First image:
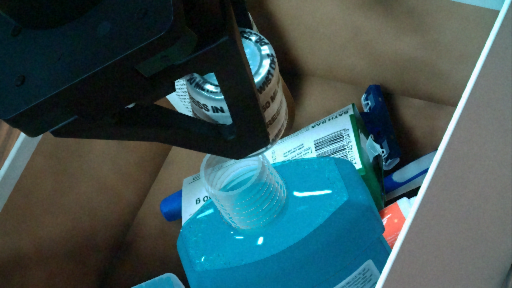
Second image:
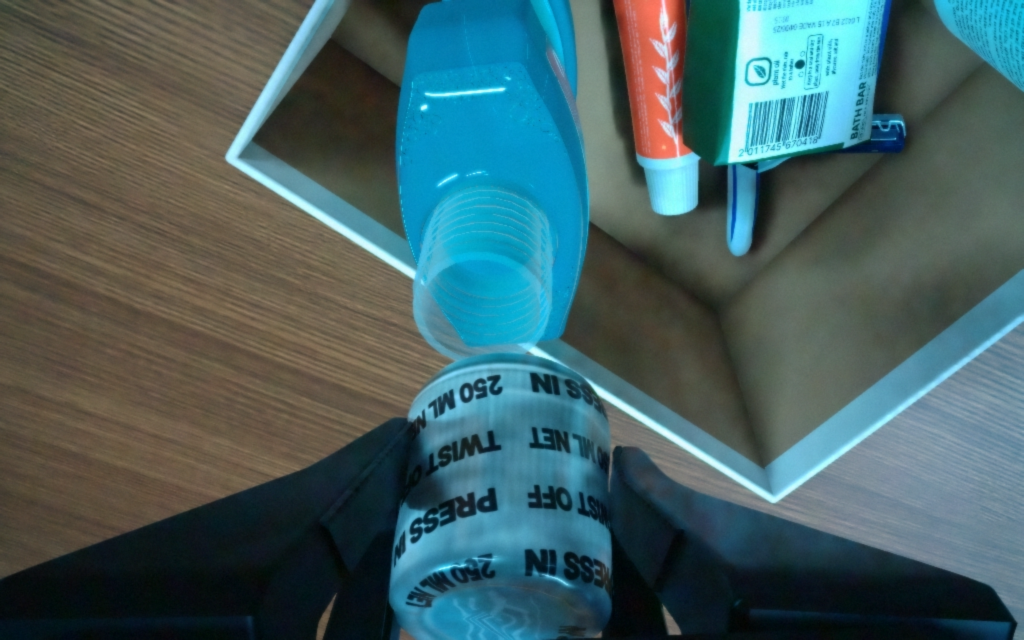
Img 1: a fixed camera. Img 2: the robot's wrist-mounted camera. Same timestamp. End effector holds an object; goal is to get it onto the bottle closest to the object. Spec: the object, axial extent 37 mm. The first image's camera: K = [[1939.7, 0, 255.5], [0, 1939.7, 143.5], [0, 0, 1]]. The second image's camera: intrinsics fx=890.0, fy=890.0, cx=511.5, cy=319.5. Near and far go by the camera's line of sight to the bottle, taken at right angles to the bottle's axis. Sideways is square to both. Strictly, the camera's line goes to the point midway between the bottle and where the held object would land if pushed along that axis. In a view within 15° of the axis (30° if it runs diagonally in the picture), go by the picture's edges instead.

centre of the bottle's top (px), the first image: [230, 166]
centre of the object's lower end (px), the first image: [242, 124]
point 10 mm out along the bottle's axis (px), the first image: [220, 152]
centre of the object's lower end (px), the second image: [508, 409]
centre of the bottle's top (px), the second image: [480, 311]
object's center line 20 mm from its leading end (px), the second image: [504, 516]
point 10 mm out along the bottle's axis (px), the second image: [477, 344]
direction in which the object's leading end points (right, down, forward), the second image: [0.03, -0.74, 0.67]
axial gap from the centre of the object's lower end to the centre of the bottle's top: 13.6 mm
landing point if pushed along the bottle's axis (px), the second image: [511, 360]
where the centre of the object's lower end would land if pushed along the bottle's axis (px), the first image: [255, 144]

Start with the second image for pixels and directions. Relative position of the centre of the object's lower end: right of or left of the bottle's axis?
right

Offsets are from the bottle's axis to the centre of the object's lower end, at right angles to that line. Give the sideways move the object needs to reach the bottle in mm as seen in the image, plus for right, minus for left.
-6.1 mm

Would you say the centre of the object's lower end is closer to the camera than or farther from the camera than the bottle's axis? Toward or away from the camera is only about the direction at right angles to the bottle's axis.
farther

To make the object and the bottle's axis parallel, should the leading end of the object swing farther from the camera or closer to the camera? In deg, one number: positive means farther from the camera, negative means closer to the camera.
+13

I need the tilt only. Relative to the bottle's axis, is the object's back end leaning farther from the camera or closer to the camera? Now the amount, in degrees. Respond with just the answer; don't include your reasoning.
13° farther

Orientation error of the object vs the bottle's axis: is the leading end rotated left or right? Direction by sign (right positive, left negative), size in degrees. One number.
-1
